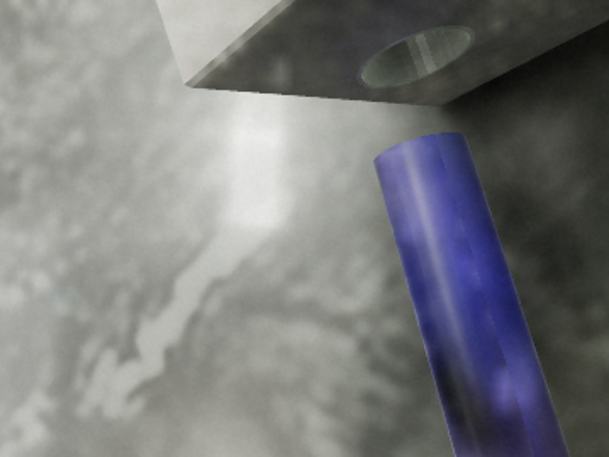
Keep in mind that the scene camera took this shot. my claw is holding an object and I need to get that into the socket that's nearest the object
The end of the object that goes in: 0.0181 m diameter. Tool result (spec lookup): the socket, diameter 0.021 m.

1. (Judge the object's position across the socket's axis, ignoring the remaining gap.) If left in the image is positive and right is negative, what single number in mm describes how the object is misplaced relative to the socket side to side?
+5.0 mm
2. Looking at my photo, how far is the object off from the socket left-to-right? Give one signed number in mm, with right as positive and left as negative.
-5.0 mm
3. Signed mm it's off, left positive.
5.0 mm
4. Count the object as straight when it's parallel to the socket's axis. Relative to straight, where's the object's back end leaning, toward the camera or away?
It's leaning toward the camera.
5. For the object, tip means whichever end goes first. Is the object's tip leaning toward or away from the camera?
It's leaning away from the camera.
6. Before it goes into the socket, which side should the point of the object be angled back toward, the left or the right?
It should be angled back toward the left.
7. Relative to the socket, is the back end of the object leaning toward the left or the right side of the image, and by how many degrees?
Toward the left side, 2 degrees
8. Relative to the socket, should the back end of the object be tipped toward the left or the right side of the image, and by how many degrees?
Toward the right side, 2 degrees
